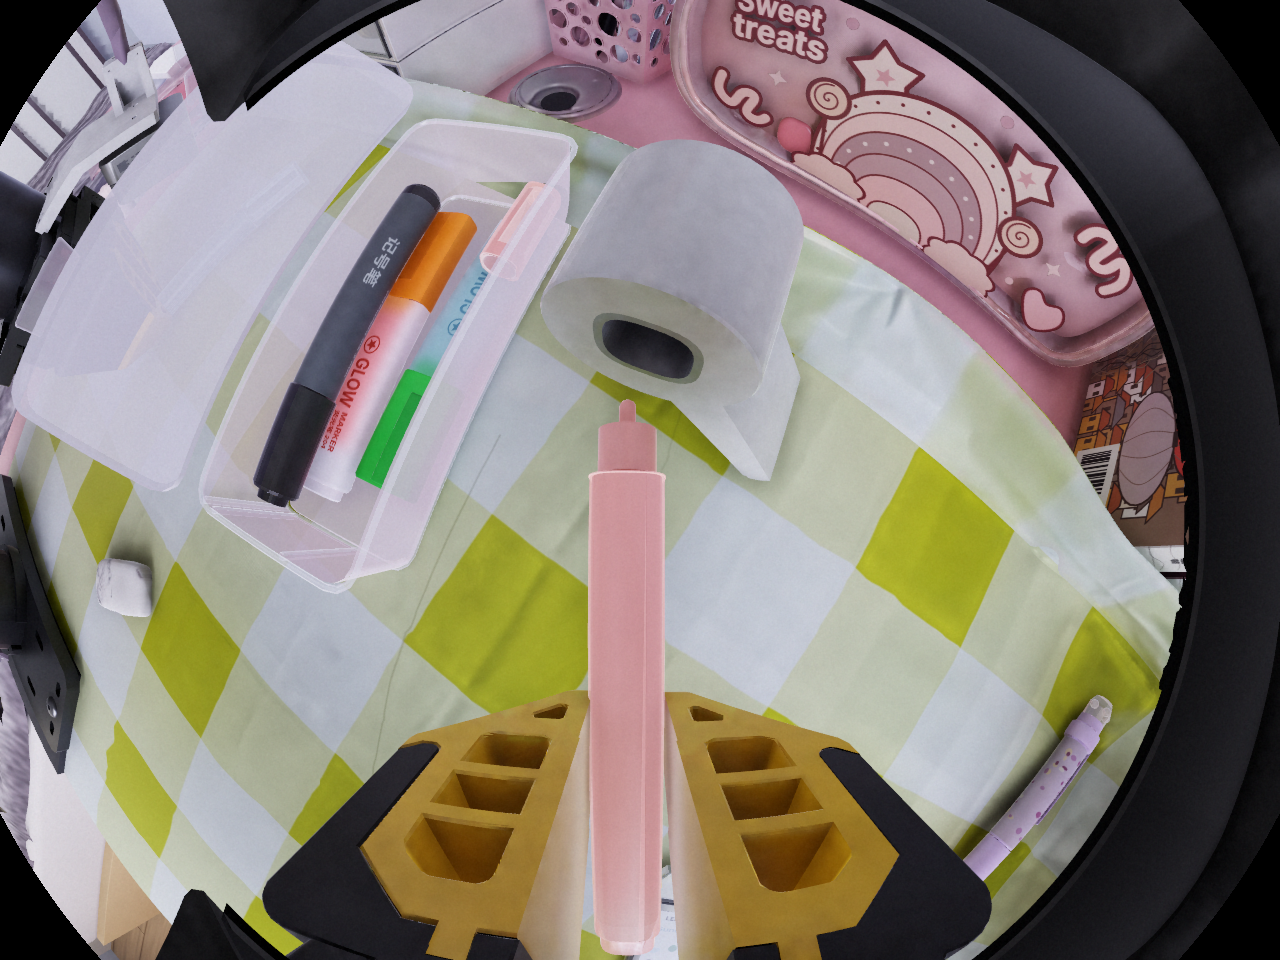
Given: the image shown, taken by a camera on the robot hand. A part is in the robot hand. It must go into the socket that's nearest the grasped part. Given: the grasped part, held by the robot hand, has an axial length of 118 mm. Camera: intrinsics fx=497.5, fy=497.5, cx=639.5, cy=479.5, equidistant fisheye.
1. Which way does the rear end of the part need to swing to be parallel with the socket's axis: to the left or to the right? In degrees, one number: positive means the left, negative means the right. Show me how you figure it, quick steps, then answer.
Leading end at (627, 399)
50 mm back along its center line: (626, 658)
If it were straight, that would be at (532, 639)
The difference has a component of 93.7 px to the right
At about 5.37 px/mm, that's 93.7 / 5.37 = 17.4 mm
Its rear end leans asin(17.4 / 50) = 20° that way, so its leading end points to the left
Final answer: +20
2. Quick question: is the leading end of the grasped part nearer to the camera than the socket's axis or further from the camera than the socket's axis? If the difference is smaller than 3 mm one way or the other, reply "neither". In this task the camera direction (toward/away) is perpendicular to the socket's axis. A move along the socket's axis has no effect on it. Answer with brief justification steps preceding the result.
Leading end at (627, 399), socket at (646, 350)
Gap along the axis ≈ 11.2 mm
Pushed straight in, it lands at (647, 353)
Its miss has a component of 1.9 px further from the camera
Scale that way ≈ 2.05 px/mm
Offset = 1.9 / 2.05 = 0.9 mm
Final answer: neither
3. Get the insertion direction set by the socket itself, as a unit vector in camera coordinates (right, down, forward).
[0.35, -0.92, 0.19]
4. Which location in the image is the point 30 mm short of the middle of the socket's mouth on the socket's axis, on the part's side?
(591, 485)
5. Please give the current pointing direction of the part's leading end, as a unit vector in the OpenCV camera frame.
[0.00, -0.98, 0.20]
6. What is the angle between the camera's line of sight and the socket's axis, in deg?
65
